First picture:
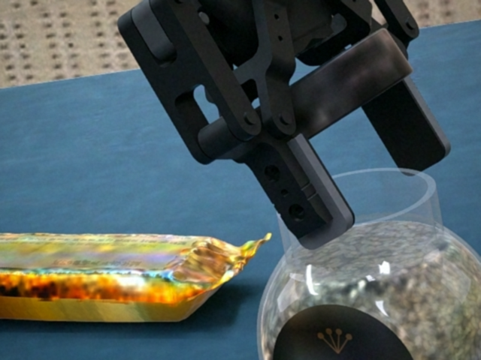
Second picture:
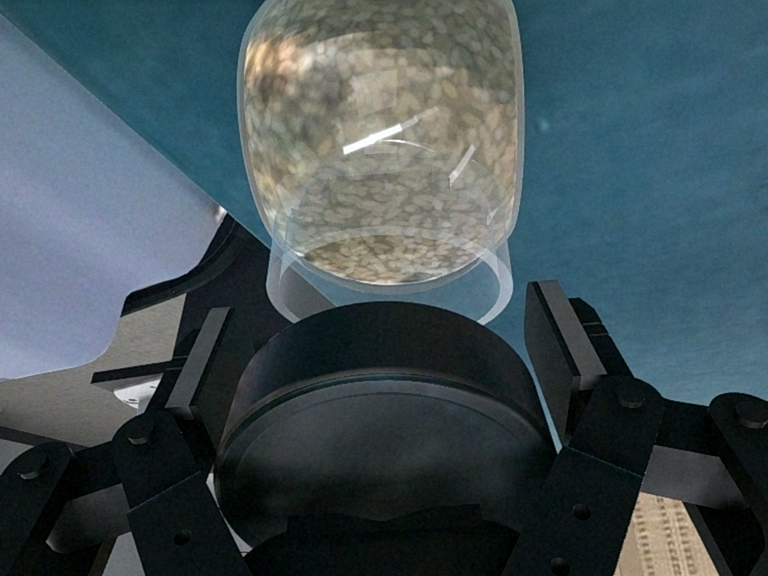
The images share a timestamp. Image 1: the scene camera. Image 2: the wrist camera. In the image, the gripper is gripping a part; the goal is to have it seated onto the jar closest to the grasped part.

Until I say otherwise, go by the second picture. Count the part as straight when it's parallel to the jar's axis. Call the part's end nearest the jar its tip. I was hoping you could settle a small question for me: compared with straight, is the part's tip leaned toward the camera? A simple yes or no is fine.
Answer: No
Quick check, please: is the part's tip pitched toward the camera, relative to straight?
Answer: No
